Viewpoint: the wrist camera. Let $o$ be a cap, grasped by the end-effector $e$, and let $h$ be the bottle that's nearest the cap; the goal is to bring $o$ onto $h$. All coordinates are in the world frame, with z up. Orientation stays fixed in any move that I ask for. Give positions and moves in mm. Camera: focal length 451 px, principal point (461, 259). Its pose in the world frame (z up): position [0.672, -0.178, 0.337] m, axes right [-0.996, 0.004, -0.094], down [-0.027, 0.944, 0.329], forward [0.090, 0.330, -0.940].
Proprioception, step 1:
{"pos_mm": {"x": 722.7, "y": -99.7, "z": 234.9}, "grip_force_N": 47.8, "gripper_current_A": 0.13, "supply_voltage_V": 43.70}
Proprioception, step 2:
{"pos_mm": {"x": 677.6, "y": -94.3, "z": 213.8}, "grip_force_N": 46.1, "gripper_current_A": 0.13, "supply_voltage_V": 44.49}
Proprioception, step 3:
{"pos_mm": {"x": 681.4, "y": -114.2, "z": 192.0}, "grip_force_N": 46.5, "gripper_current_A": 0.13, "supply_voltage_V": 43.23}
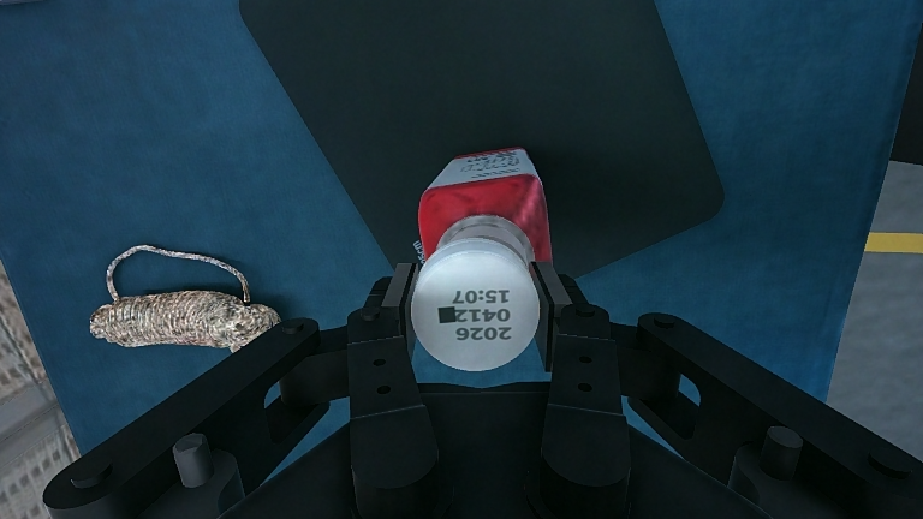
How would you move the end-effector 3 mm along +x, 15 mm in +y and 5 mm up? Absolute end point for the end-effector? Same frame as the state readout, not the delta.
{"x": 684.4, "y": -99.2, "z": 197.0}
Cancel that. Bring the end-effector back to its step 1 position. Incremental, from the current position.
{"x": 41.3, "y": 14.5, "z": 42.9}
